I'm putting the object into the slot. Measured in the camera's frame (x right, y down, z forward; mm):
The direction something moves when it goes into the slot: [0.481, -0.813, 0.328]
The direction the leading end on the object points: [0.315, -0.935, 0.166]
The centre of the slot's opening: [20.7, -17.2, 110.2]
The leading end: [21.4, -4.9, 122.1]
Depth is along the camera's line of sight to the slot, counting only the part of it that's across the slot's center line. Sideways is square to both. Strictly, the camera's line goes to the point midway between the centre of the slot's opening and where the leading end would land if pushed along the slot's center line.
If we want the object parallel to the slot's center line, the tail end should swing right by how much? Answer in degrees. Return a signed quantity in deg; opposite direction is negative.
-11

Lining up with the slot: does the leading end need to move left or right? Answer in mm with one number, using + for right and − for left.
-5.1

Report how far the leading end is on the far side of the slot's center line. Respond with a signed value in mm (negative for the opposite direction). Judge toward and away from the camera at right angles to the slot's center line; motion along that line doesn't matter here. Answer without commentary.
+15.3

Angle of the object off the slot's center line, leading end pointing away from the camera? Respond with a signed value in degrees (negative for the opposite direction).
-11
